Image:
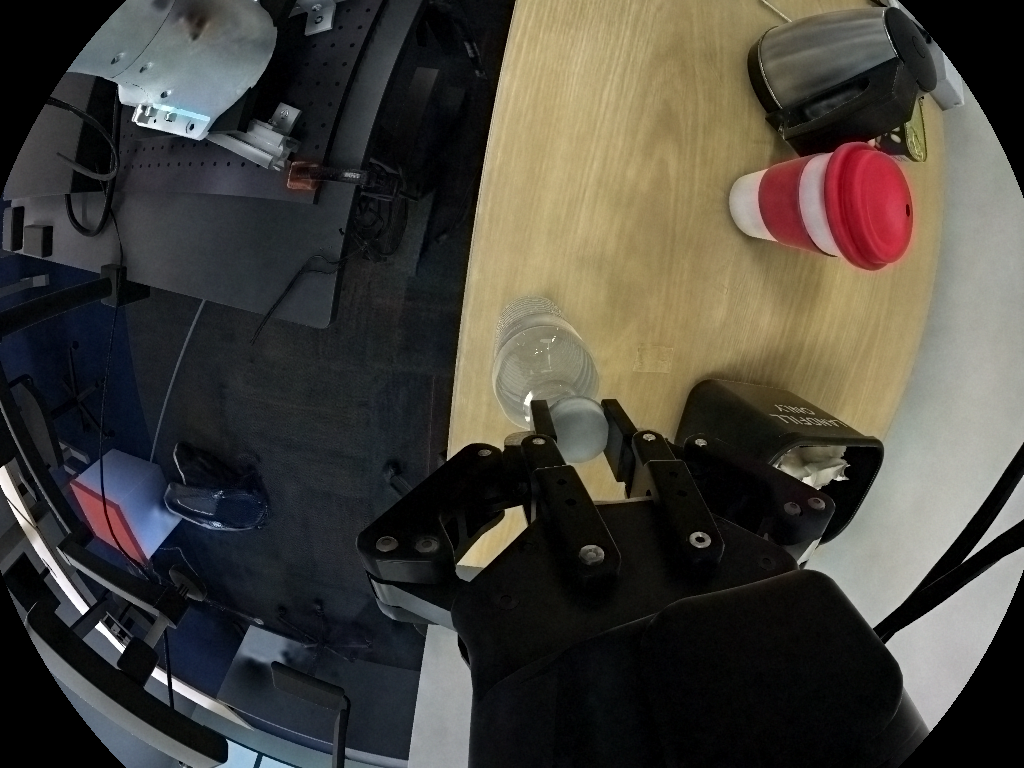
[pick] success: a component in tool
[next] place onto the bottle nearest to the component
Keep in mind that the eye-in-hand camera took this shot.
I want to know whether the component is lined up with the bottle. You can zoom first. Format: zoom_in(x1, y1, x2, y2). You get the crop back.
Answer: zoom_in(510, 330, 640, 460)
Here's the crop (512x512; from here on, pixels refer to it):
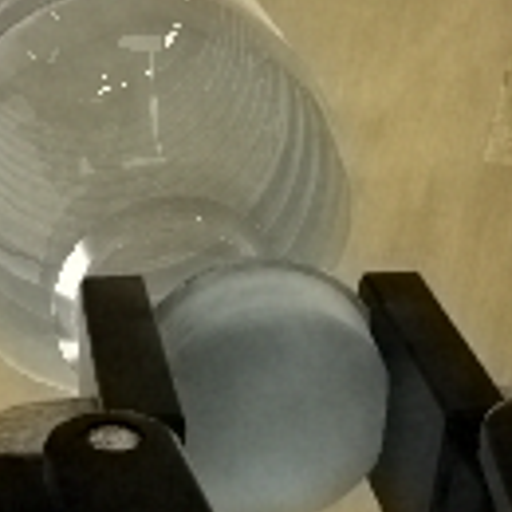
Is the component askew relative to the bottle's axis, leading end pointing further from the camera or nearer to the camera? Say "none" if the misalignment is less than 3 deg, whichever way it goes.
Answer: none
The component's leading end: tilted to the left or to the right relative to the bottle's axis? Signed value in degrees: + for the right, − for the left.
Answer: 0
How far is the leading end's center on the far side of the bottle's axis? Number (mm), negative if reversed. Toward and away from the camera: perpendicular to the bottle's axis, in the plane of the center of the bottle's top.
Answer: -1
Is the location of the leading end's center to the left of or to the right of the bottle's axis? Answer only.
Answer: Right
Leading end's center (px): [255, 372]
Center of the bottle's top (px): [175, 321]
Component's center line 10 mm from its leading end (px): [270, 415]
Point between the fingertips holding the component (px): [248, 346]
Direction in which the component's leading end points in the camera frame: [-0.02, -0.37, 0.93]
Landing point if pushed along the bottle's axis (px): [229, 299]
